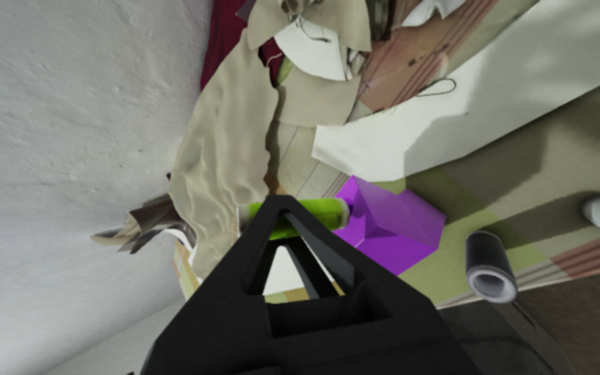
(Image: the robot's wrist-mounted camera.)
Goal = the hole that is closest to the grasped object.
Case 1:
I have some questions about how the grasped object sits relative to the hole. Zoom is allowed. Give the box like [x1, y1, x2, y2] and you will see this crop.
[230, 70, 420, 260]
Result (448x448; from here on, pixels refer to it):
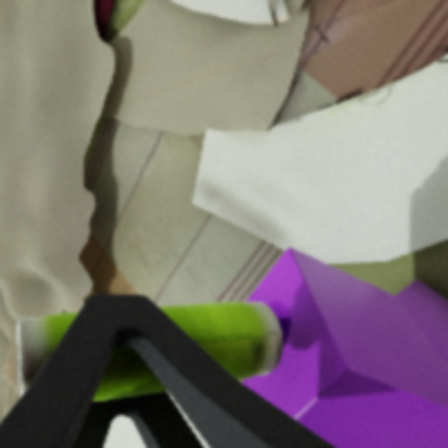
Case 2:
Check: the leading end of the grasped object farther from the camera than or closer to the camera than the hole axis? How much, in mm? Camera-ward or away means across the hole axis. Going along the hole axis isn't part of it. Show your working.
Leading end at (262,337), hole at (268,333)
Gap along the axis ≈ 10.6 mm
Pushed straight in, it lands at (292,349)
Its miss has a component of 28.1 px closer to the camera
Scale that way ≈ 1.86 px/mm
Offset = 28.1 / 1.86 = 15.1 mm
=> Closer, 15.1 mm
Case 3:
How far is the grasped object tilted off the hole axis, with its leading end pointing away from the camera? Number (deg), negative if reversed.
6
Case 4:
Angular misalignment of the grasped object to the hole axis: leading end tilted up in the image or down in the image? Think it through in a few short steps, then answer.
Leading end at (262,337)
50 mm back along its center line: (86,356)
If it were straight, that would be at (97,274)
The difference has a component of 78.8 px down in the image
At about 4.11 px/mm, that's 78.8 / 4.11 = 19.2 mm
Its tail end leans asin(19.2 / 50) = 23° that way, so its leading end points up in the image
=> Up
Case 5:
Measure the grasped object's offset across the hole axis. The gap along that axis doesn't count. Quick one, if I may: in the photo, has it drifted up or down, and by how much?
Down, 1.9 mm
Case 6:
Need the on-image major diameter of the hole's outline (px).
69 px
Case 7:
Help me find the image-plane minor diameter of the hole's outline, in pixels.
37 px
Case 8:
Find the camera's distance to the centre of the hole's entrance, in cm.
14.4 cm
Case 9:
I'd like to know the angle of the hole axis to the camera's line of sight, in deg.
58°
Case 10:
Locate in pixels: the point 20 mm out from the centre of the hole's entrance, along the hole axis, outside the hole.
(215,312)
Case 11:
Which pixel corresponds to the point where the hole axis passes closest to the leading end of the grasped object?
(240,322)
